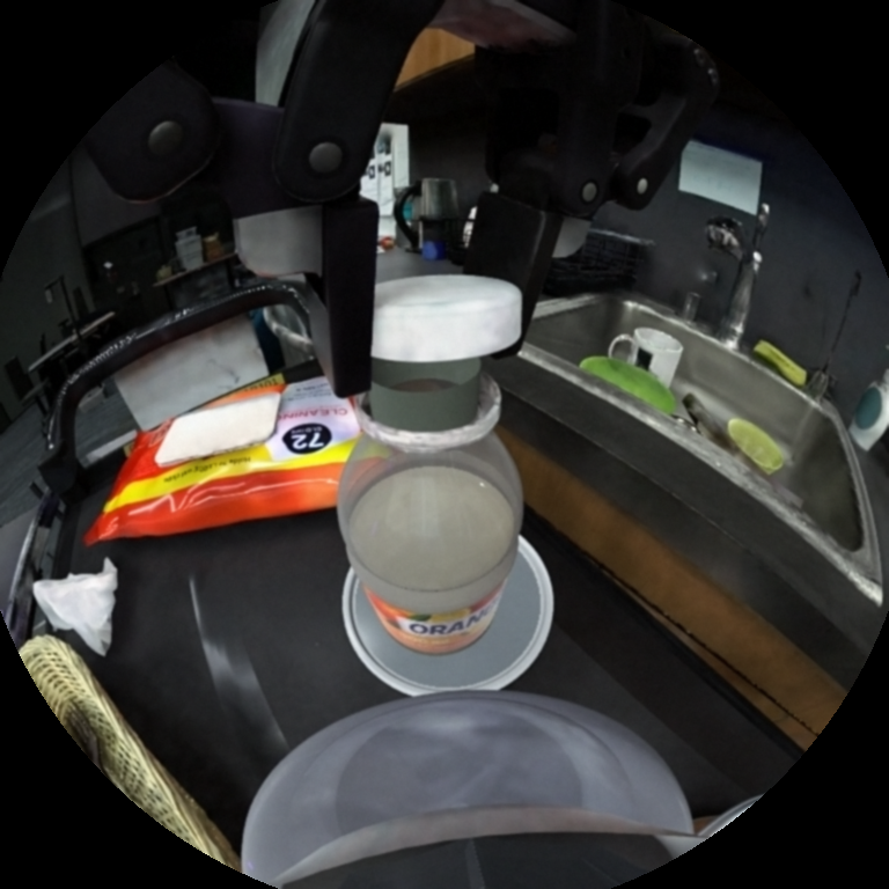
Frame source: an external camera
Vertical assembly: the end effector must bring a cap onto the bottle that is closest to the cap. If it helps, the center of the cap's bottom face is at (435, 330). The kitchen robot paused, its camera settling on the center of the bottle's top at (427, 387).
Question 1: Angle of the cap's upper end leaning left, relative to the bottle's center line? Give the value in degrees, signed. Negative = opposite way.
2.3

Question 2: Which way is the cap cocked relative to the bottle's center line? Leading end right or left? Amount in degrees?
right, 2.3°

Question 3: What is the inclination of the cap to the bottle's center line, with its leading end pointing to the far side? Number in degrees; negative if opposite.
-3.2

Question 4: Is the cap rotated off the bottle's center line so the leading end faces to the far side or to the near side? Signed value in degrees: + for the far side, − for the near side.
-3.2

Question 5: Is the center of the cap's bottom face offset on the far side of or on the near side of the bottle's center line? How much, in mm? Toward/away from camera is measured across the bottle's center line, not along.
near side, 1.5 mm

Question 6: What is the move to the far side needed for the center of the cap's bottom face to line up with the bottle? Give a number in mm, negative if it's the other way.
1.5

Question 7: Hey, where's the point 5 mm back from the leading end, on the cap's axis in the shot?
(433, 307)

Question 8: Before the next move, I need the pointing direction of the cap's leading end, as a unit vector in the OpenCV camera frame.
[0.05, 0.79, 0.61]

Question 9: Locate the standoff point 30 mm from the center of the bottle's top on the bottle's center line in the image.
(422, 259)

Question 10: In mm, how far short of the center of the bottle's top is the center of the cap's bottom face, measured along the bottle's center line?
15.1 mm

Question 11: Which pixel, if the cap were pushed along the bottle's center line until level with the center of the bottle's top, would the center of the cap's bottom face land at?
(436, 390)

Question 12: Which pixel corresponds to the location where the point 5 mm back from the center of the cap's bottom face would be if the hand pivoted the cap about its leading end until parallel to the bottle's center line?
(434, 307)

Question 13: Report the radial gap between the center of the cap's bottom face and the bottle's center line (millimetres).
2.6 mm
